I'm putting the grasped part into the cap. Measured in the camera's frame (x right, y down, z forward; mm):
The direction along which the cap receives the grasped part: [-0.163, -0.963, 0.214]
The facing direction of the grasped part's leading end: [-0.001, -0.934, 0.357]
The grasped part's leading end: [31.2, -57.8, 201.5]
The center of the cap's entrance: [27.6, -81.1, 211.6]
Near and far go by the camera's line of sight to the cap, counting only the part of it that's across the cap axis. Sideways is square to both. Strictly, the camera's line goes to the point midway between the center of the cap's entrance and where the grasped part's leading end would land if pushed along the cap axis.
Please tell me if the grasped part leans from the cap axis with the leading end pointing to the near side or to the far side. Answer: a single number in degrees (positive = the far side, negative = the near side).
10.5
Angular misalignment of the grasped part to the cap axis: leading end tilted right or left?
right
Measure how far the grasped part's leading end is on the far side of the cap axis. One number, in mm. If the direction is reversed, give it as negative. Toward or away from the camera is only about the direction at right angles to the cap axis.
-4.8
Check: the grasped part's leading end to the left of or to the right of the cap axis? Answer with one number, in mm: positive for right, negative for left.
0.7
